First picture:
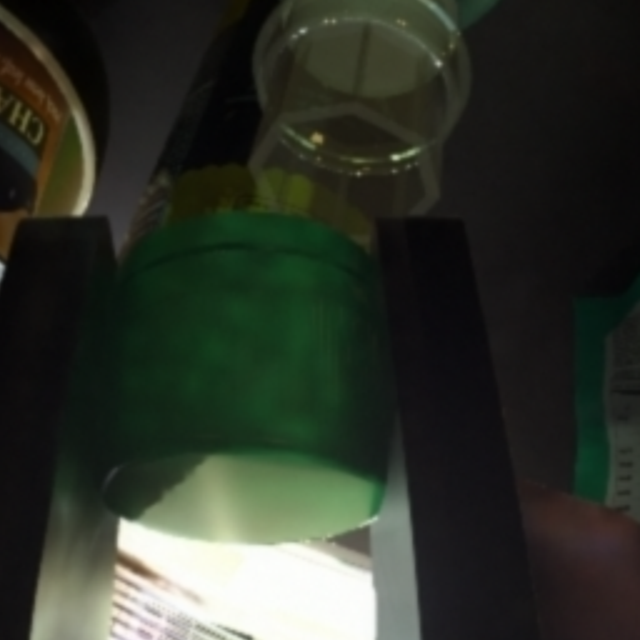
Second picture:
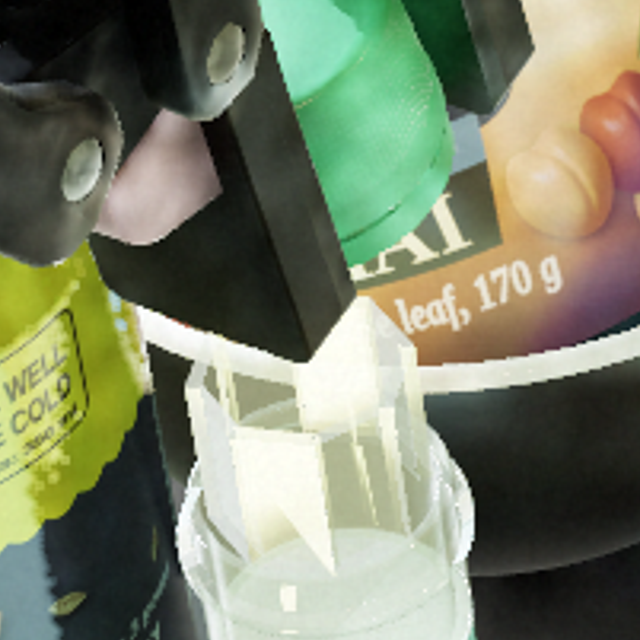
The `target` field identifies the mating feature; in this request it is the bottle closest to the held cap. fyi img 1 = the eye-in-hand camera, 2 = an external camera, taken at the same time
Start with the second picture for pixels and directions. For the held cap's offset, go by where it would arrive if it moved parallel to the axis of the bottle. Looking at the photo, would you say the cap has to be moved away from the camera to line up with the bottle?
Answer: No

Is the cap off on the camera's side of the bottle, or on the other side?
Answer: the other side

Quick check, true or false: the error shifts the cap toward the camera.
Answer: False

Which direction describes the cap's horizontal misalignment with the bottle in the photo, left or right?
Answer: Right

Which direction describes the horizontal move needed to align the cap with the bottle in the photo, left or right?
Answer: Left

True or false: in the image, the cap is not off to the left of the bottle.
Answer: True

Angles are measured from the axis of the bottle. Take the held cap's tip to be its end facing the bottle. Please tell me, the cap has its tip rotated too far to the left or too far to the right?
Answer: Too far to the right.

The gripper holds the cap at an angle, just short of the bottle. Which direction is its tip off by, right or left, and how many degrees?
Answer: Right, 11.0 degrees

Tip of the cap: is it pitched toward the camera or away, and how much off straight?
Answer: Away, 3.5°
